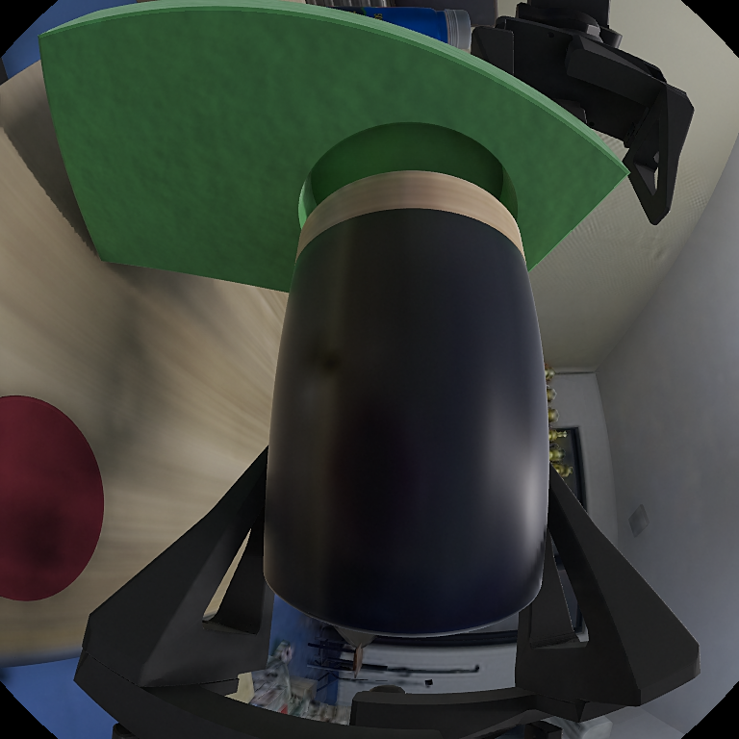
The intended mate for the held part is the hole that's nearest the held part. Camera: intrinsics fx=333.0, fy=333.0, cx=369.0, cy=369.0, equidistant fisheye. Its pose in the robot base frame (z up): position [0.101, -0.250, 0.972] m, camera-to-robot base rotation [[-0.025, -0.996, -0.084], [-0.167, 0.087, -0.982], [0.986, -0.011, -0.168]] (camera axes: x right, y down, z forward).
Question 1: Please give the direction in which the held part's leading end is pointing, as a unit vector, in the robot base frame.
[0.93, -0.36, 0.01]

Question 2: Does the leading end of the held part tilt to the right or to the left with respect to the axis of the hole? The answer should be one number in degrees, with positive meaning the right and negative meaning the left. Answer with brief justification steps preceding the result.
Leading end at (409, 250)
50 mm back along its center line: (409, 390)
If it were straight, that would be at (409, 381)
The difference has a component of 0.1 px to the left
At about 3.52 px/mm, that's 0.1 / 3.52 = 0.0 mm
Its tail end leans asin(0.0 / 50) = 0° that way
Answer: 0

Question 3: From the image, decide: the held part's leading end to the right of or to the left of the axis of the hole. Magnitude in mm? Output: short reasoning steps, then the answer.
Leading end at (409, 250), hole at (408, 224)
Gap along the axis ≈ 10.0 mm
Pushed straight in, it lands at (409, 231)
Its miss has a component of 1.0 px to the right
Scale that way ≈ 2.72 px/mm
Offset = 1.0 / 2.72 = 0.4 mm
Answer: 0.4 mm right

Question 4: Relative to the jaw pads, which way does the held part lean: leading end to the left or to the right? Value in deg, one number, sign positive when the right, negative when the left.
0

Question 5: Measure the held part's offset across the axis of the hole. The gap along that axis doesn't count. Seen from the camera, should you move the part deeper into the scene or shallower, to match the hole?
Shallower

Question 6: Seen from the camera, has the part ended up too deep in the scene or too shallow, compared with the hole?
Too deep

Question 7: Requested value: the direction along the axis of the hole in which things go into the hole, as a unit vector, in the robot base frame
[0.86, -0.51, 0.00]

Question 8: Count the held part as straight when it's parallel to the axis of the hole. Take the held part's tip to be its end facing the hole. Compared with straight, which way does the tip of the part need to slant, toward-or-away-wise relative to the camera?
Away from the camera

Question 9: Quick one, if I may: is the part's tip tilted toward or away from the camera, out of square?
Toward

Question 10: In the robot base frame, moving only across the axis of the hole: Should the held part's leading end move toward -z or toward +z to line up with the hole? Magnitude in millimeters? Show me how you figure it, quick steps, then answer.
Move to the right ≈ -0.4 mm, along [-0.03, -0.05, 1.00]
Move further from the camera ≈ -3.6 mm, along [-0.51, -0.86, -0.05]
z: -0.4 × 1.0 + -3.6 × -0.05 = -0.2 mm
Answer: 0.2 mm -z
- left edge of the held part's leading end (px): (304, 254)
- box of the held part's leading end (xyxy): [303, 168, 516, 299]
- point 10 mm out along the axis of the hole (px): (408, 242)
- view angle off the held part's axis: 54°
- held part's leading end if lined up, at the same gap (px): (408, 242)
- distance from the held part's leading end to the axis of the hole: 3.6 mm
